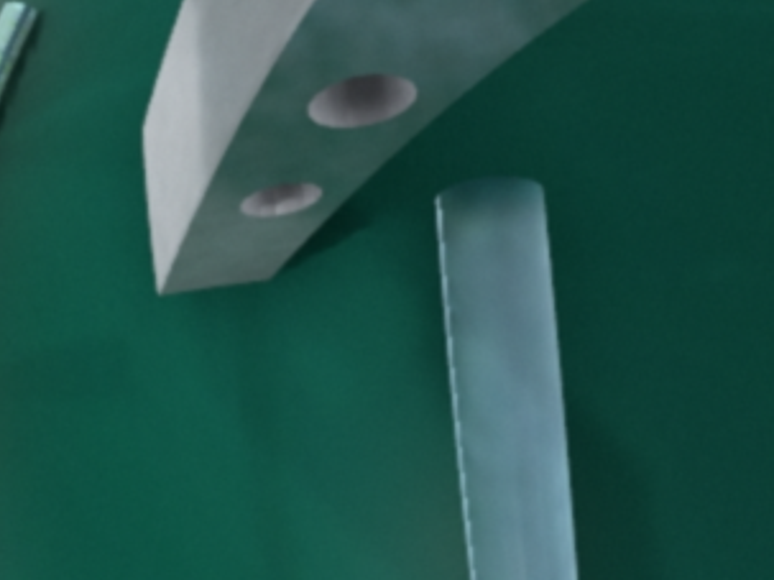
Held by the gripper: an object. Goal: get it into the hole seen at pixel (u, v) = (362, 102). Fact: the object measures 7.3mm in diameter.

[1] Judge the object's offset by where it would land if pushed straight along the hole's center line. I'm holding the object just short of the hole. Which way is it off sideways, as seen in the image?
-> Right.

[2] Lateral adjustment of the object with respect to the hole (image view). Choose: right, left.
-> Left

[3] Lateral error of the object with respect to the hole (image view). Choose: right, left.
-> Right

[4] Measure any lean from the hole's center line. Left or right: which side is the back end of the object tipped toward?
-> Left

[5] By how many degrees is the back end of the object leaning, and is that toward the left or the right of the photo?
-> 6.3°, toward the left.
